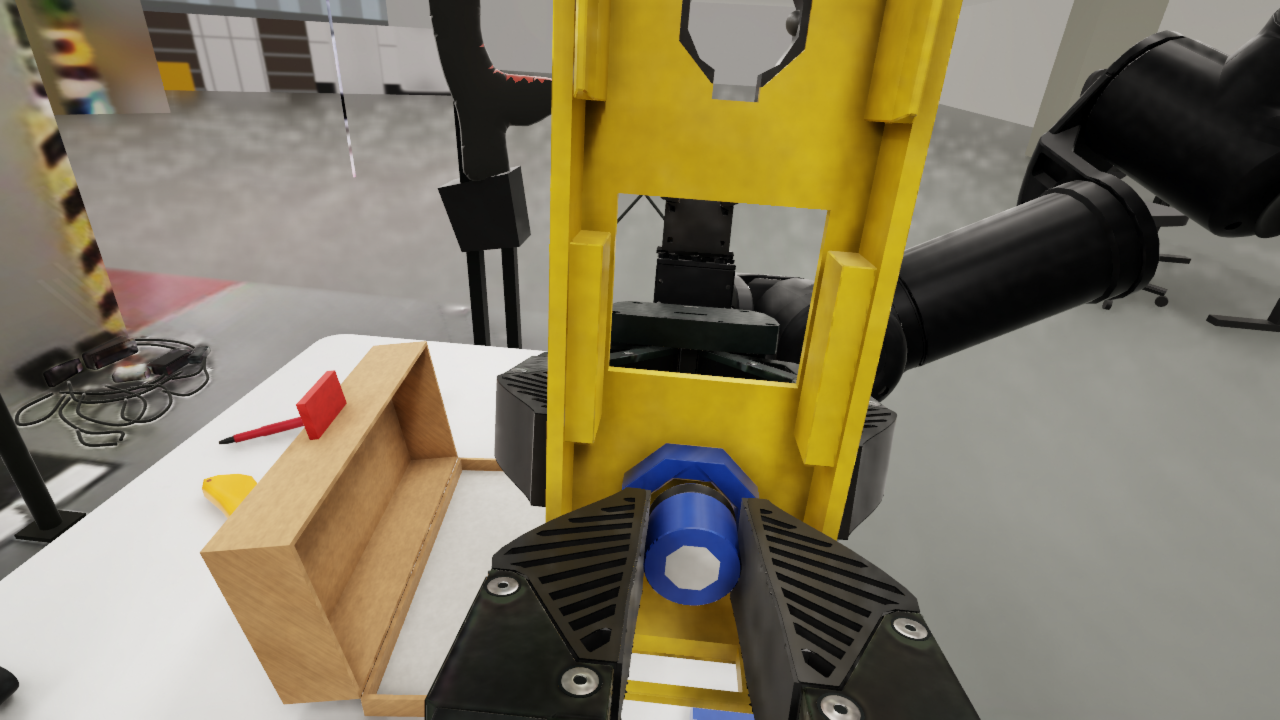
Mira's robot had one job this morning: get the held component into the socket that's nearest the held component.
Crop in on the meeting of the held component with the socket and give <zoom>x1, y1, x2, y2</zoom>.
<zoom>570, 390, 780, 600</zoom>
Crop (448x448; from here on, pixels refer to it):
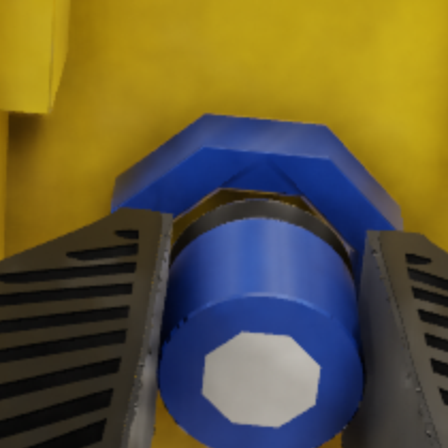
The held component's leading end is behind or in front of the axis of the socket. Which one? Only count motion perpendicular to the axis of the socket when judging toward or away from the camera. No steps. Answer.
In front
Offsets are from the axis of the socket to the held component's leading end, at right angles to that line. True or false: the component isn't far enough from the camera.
True
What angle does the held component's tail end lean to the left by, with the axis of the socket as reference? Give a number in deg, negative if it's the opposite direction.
0
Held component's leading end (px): (258, 267)
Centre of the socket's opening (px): (250, 278)
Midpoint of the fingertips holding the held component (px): (258, 332)
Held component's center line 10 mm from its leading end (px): (259, 322)
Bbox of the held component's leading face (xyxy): [170, 192, 347, 339]
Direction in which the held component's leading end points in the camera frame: [0.06, -0.37, 0.93]
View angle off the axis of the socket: 36°
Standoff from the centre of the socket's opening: 4 mm
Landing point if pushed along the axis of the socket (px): (257, 246)
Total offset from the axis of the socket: 5 mm
